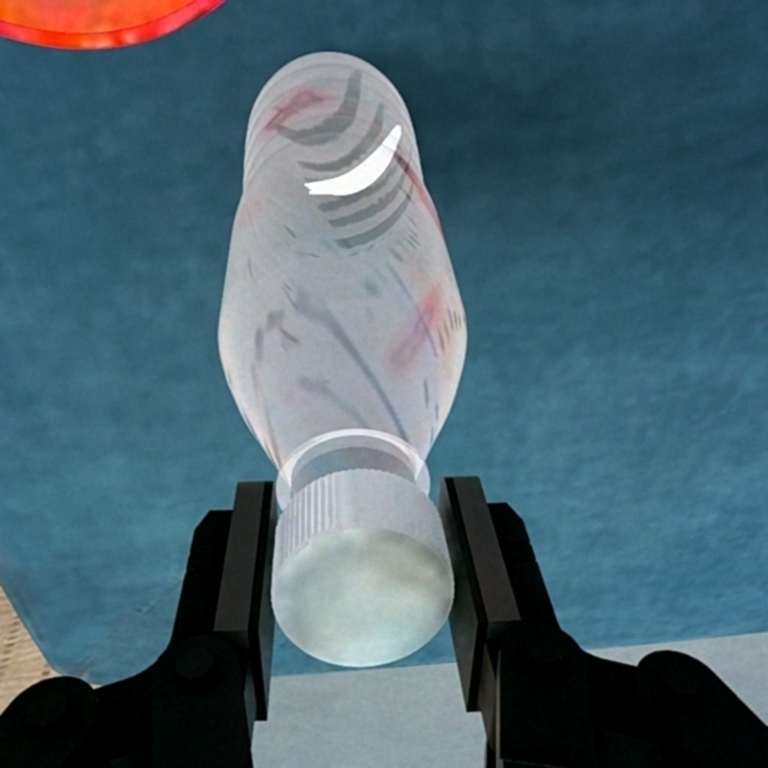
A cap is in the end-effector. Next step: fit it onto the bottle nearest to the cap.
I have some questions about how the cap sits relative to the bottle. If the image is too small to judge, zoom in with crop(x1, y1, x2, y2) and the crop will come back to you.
crop(170, 340, 500, 670)
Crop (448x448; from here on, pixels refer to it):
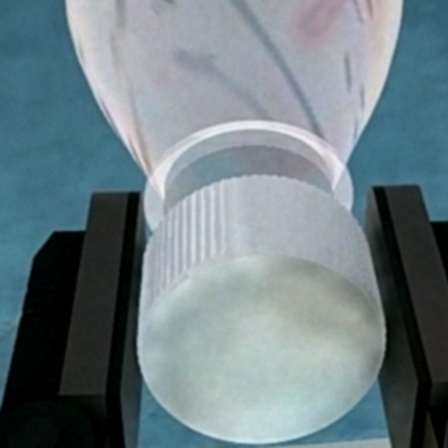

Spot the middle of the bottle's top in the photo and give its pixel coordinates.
(249, 206)

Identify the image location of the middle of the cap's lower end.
(257, 270)

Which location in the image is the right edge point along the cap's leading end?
(370, 261)

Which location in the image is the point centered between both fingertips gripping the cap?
(257, 265)

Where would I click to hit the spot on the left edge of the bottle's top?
(143, 214)

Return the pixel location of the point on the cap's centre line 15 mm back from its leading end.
(262, 341)

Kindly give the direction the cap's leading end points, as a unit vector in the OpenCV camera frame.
[-0.07, -0.43, 0.90]

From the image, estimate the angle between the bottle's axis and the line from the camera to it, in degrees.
48°

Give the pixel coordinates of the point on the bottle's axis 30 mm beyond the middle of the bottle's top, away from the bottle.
(260, 377)

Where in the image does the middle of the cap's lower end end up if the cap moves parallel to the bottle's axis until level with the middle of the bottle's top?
(252, 205)

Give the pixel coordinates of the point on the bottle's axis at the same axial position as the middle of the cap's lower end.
(253, 271)

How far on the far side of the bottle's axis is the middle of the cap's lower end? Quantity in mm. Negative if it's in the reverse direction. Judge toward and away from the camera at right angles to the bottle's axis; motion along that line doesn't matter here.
-0.1

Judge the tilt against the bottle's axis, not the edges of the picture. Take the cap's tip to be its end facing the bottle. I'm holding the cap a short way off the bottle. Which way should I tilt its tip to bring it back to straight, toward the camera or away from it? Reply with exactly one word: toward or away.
toward

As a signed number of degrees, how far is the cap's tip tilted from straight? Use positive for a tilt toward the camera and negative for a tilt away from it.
-14°
